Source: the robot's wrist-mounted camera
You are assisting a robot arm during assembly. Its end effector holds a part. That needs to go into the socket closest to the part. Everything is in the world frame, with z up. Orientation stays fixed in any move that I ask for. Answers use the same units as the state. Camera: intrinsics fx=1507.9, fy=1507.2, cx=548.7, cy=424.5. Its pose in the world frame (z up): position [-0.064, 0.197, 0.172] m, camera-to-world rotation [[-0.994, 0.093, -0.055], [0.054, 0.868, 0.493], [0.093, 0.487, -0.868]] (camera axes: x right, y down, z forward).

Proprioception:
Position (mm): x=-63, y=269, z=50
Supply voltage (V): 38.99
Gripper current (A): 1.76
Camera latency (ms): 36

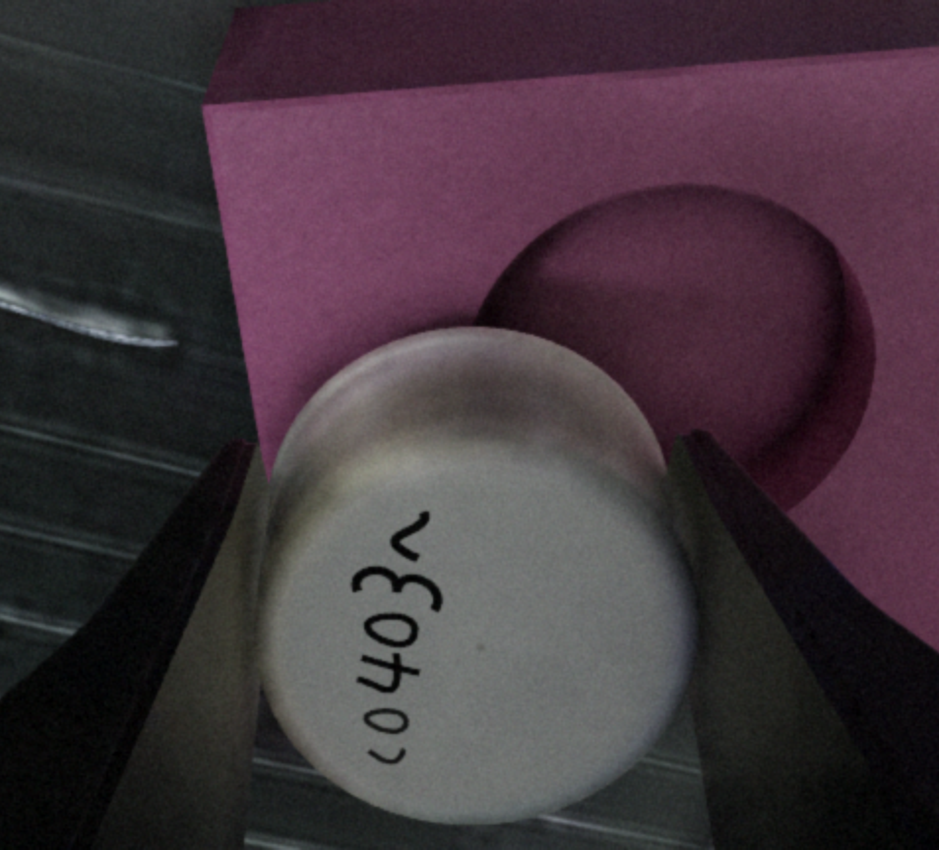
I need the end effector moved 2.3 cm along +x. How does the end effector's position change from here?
x=23, y=0, z=0

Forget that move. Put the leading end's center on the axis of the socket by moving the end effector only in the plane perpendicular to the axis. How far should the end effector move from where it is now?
x=-22, y=-10, z=0
